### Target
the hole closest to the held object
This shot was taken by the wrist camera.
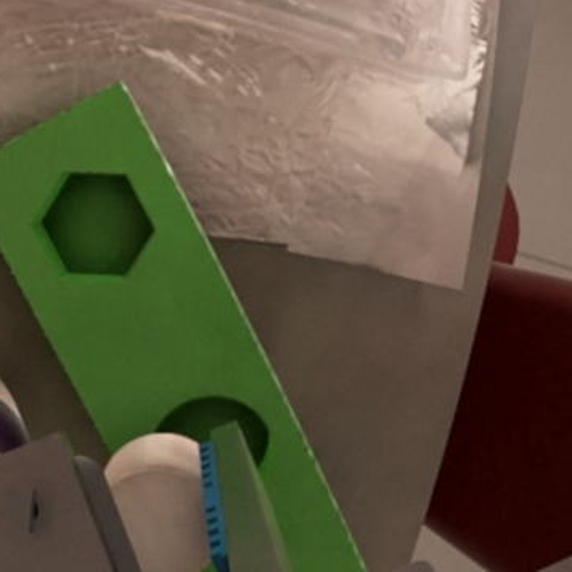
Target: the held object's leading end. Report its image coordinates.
(161, 490)
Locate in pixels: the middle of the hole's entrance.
(211, 454)
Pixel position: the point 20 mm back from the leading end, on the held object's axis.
(155, 523)
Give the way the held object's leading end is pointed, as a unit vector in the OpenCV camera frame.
[0.12, -0.20, 0.97]
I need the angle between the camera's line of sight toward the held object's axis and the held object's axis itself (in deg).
20°
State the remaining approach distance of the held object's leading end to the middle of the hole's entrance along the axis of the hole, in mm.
23.2 mm
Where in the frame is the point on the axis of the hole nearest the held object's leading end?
(212, 487)
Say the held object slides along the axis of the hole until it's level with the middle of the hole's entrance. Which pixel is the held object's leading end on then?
(166, 457)
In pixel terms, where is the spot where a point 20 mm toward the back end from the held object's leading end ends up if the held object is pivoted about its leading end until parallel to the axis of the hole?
(156, 525)
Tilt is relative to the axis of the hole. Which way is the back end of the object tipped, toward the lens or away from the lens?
Toward the lens
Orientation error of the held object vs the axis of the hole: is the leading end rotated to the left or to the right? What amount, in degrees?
right, 1°
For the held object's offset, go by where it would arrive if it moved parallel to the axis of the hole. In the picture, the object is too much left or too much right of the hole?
Too much left
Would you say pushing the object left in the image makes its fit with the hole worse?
Yes
